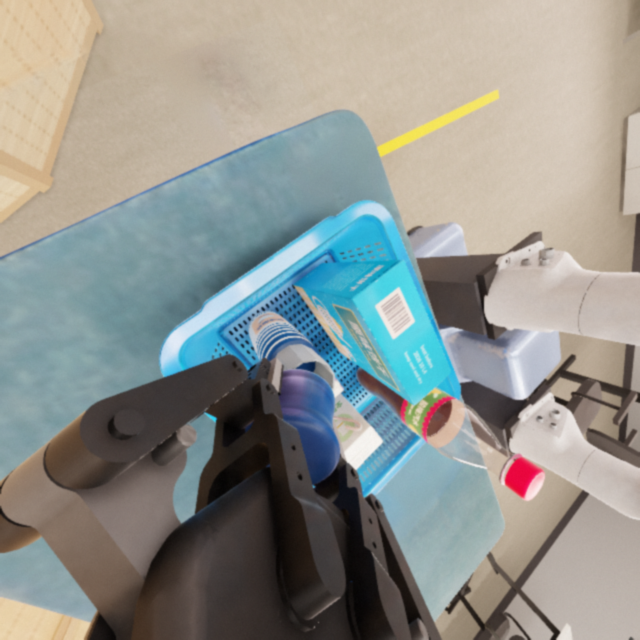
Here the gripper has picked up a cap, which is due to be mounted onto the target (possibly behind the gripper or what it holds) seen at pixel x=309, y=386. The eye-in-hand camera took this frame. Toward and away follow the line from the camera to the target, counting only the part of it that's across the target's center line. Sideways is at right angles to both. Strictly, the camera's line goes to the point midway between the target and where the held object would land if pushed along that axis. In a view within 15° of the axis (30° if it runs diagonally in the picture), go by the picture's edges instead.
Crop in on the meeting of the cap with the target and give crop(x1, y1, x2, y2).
crop(190, 320, 360, 490)
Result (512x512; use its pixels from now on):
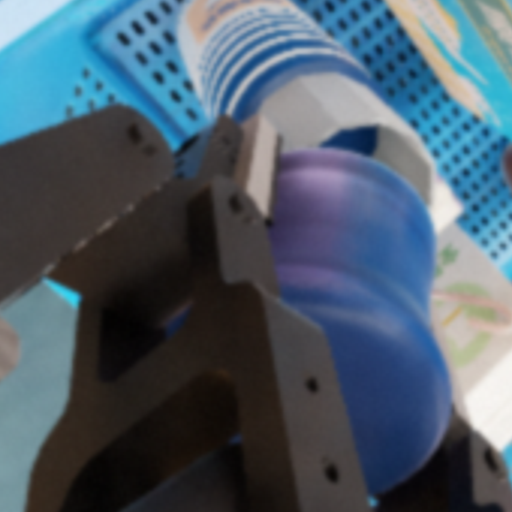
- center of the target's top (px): (359, 199)
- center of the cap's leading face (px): (324, 243)
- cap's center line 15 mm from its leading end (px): (314, 299)
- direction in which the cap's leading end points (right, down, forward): [0.03, -0.37, 0.93]
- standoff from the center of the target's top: 14 mm
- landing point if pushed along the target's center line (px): (305, 210)
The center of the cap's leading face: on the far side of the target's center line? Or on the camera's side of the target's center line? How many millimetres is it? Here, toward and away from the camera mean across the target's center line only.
camera's side, 6 mm
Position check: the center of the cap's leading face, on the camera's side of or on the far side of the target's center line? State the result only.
camera's side
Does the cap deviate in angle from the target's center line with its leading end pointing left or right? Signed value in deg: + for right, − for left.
26
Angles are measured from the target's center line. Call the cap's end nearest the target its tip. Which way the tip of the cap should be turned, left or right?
It should be turned to the left.
